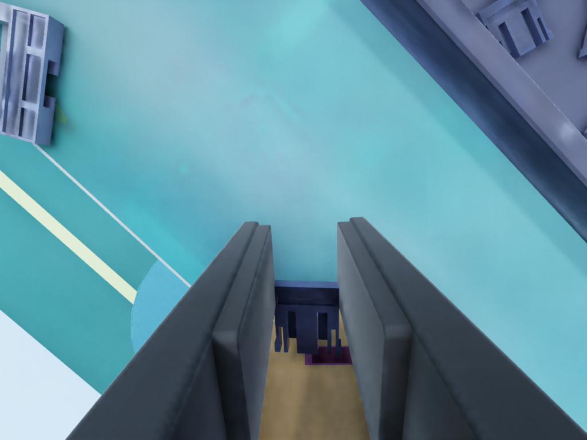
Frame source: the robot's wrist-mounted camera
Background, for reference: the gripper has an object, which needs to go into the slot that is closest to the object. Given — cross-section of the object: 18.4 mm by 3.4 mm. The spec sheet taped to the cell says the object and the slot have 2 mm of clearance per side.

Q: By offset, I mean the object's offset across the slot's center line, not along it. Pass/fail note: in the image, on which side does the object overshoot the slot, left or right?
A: Left
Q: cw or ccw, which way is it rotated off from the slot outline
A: cw
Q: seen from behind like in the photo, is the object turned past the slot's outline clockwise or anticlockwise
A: clockwise
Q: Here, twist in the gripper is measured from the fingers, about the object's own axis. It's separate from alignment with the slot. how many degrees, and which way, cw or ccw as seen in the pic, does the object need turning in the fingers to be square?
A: 7° ccw
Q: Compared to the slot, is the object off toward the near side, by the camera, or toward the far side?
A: Toward the near side, 4.4 mm.
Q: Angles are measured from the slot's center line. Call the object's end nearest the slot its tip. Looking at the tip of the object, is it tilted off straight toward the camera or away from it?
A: Away
